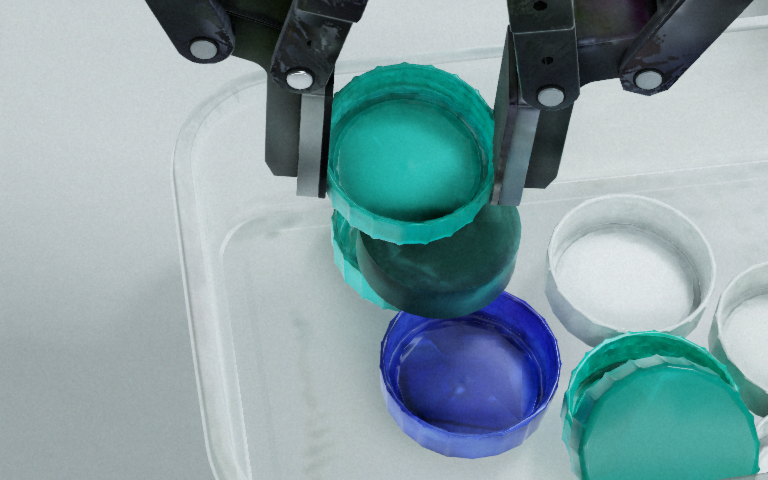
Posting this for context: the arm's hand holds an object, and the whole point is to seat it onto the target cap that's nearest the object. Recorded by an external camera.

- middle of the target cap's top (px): (440, 223)
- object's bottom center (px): (406, 167)
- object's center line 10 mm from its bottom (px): (409, 146)
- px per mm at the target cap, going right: 4.4
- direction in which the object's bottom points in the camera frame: [-0.06, 0.41, 0.91]
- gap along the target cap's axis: 13 mm
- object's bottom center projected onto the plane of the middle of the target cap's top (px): (402, 201)
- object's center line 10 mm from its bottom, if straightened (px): (409, 139)
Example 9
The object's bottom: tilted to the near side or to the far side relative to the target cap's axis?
far side
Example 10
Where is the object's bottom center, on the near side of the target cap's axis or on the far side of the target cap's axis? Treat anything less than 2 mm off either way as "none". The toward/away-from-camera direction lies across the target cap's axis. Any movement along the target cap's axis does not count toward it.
far side
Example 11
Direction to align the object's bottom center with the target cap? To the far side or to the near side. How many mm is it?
near side, 5 mm
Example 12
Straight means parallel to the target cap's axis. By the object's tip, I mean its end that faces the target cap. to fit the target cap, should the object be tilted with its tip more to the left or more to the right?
right
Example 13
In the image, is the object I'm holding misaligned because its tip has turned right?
No
